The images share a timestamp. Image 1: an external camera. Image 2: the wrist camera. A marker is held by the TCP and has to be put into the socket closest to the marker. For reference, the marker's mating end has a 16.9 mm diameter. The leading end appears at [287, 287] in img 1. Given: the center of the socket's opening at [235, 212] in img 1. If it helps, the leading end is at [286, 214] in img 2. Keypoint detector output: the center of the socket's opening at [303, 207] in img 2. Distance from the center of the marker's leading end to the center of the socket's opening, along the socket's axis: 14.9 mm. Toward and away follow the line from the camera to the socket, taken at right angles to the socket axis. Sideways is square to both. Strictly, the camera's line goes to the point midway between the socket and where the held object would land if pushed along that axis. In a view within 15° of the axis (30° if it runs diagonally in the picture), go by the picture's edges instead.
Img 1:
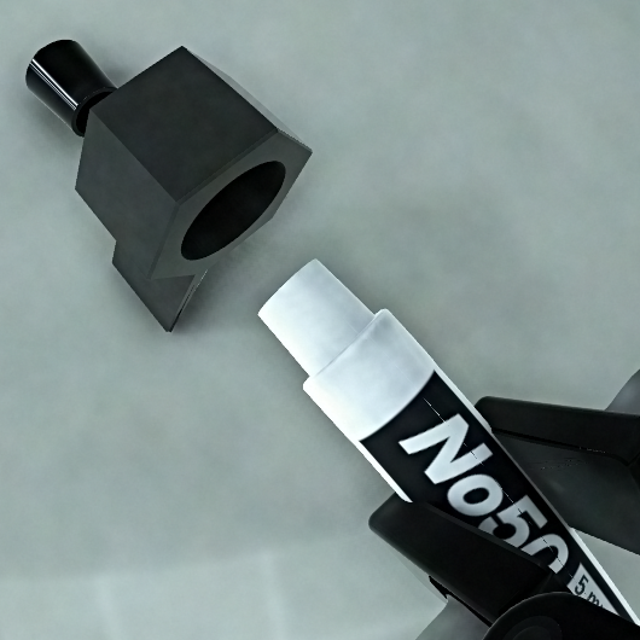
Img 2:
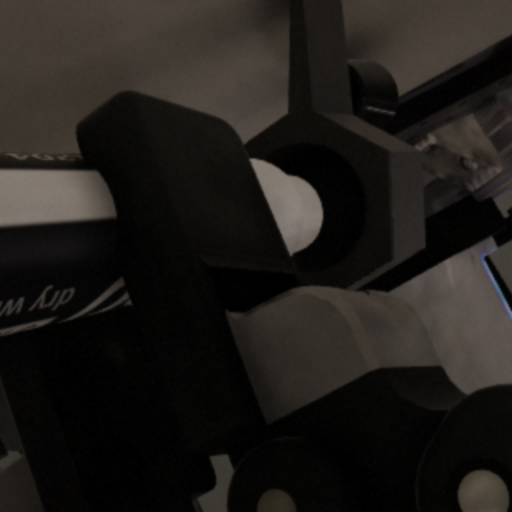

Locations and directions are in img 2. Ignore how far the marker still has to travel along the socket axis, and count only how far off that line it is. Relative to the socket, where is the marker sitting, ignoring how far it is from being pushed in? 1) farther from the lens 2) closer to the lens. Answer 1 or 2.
2

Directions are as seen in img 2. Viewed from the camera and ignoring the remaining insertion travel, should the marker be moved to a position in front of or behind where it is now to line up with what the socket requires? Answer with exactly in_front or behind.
behind

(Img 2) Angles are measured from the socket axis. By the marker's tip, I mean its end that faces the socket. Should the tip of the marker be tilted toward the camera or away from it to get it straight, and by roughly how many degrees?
Away from the camera, 3°

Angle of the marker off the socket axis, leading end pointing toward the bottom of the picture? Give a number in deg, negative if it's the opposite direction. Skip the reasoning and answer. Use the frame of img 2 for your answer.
1

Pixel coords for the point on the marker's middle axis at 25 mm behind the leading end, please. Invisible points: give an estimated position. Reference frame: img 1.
[401, 410]

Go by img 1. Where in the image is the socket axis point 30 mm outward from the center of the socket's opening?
[363, 355]

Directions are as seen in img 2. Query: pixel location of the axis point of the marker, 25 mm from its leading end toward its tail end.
[207, 221]

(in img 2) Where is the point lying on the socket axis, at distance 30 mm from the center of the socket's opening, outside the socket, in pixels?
[229, 218]

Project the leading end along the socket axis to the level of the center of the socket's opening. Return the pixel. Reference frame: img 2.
[319, 208]

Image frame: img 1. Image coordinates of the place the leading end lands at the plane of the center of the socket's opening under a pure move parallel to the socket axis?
[223, 217]

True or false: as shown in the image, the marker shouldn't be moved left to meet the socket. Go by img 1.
True
